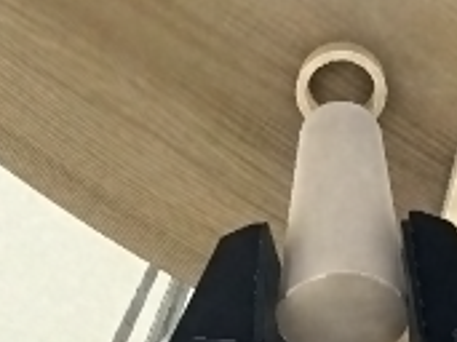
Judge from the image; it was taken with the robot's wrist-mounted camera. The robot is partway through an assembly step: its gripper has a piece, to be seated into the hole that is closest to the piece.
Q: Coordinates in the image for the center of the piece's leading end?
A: [340, 138]
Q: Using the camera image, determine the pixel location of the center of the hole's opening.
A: [341, 94]
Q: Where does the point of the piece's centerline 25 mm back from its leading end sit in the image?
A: [341, 173]
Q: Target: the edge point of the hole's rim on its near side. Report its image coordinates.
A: [341, 59]
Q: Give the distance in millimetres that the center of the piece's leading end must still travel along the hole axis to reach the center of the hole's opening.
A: Hard to tell from this far: about 46 to 72 mm. A closer look would settle it.
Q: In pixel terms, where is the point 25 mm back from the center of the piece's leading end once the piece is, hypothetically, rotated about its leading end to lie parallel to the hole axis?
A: [340, 173]
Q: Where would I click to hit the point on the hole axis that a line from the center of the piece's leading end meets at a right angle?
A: [340, 148]
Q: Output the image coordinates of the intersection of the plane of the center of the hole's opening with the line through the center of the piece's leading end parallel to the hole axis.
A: [341, 86]
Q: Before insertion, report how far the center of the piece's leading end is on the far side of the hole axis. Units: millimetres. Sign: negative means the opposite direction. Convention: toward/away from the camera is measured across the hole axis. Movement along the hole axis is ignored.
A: -4
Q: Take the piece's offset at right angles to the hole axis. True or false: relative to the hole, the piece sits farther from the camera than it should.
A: False
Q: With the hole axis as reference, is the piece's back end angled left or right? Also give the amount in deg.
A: 1.0 degrees right
